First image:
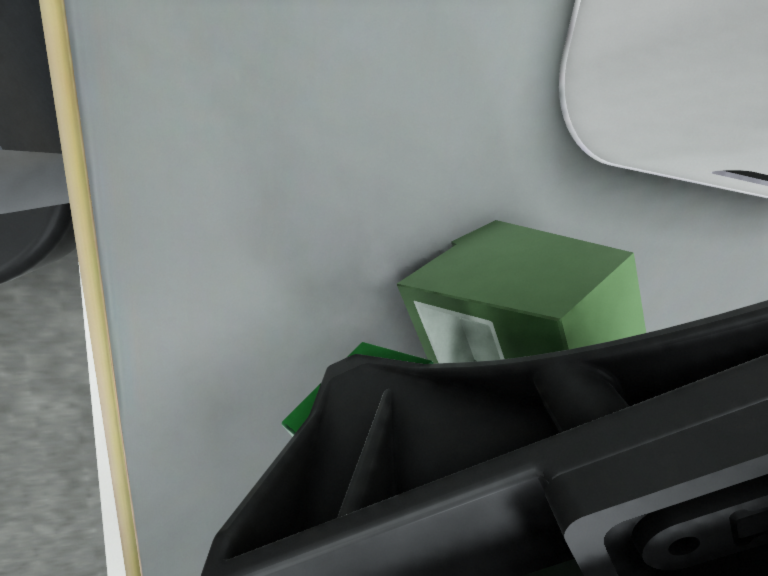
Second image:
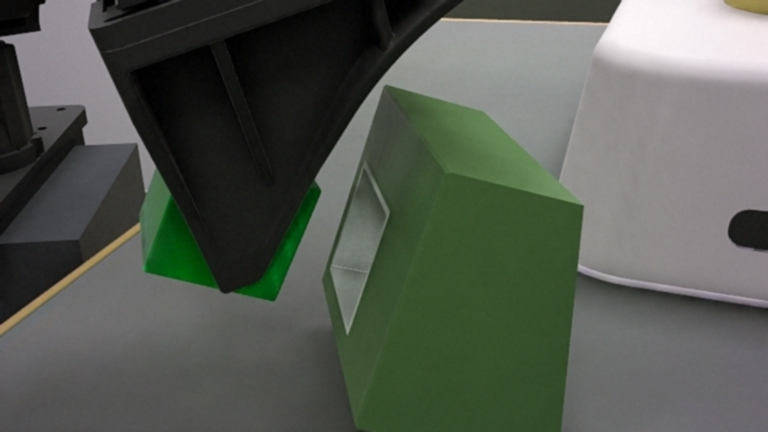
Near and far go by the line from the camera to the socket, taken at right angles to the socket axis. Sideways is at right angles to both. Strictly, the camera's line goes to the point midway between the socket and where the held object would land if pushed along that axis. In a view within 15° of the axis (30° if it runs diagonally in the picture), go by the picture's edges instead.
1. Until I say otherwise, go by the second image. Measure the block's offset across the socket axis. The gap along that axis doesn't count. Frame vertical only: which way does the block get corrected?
Toward the bottom
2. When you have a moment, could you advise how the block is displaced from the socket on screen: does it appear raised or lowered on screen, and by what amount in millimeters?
Raised, 2.4 mm
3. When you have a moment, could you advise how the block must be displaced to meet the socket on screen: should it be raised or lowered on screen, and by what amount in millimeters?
Lowered, 2.4 mm
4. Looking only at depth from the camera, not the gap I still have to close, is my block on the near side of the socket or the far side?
It's on the far side.
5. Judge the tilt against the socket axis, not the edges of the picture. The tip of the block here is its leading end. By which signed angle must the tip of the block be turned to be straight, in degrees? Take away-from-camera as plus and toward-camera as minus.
-9°
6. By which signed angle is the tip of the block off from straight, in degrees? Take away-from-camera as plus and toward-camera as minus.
+9°
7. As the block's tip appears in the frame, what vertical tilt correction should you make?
Tip tilted up
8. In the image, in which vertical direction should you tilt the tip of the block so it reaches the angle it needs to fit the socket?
Up
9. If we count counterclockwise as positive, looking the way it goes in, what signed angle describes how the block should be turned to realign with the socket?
-2°
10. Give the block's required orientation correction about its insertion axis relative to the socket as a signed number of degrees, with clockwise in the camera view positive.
2°
